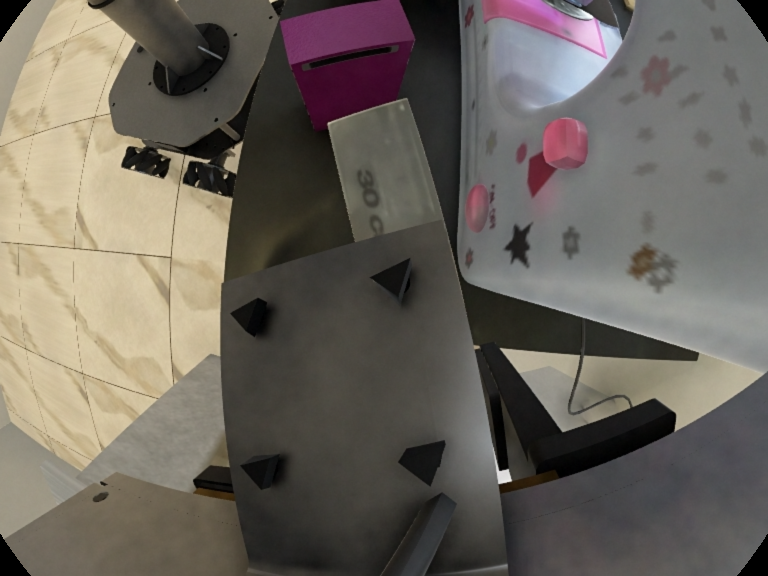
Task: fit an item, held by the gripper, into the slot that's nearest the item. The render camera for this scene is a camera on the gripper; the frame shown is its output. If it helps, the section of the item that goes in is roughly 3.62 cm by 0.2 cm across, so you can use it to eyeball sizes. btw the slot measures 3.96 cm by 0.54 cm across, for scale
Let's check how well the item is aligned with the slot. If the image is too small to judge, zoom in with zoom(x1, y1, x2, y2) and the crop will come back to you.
zoom(180, 0, 460, 280)
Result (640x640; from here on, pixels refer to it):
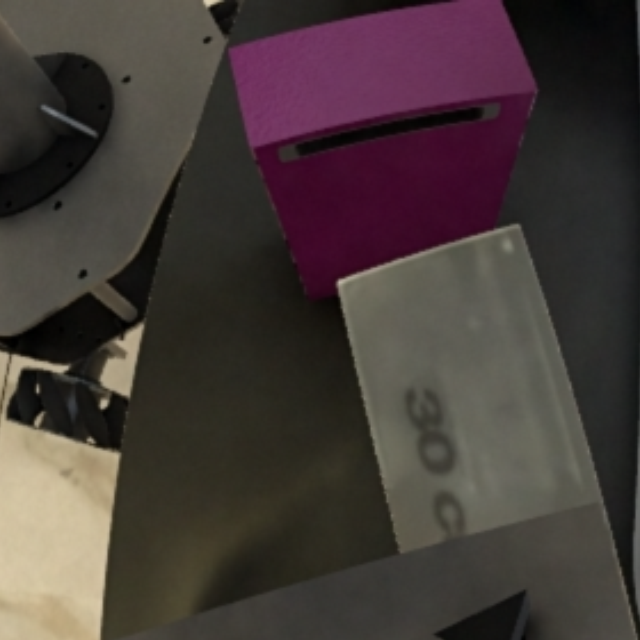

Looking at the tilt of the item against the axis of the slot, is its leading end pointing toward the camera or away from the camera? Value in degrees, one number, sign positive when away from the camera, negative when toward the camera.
7.5

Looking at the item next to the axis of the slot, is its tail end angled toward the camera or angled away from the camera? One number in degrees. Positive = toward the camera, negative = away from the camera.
7.5

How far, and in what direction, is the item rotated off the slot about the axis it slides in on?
13.9 degrees counterclockwise

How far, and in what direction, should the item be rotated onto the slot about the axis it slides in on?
13.9 degrees clockwise

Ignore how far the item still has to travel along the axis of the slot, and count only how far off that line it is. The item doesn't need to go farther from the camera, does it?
Yes, it does.
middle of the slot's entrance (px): (390, 128)
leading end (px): (426, 251)
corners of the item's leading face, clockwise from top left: (335, 280), (518, 221), (520, 226), (339, 284)
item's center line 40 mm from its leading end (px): (479, 443)
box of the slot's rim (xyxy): [293, 105, 485, 157]
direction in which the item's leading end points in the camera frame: [-0.24, -0.97, -0.04]
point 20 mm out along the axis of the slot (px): (413, 206)

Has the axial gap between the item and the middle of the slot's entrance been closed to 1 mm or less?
no
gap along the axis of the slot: 32 mm
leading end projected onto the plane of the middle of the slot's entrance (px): (387, 119)
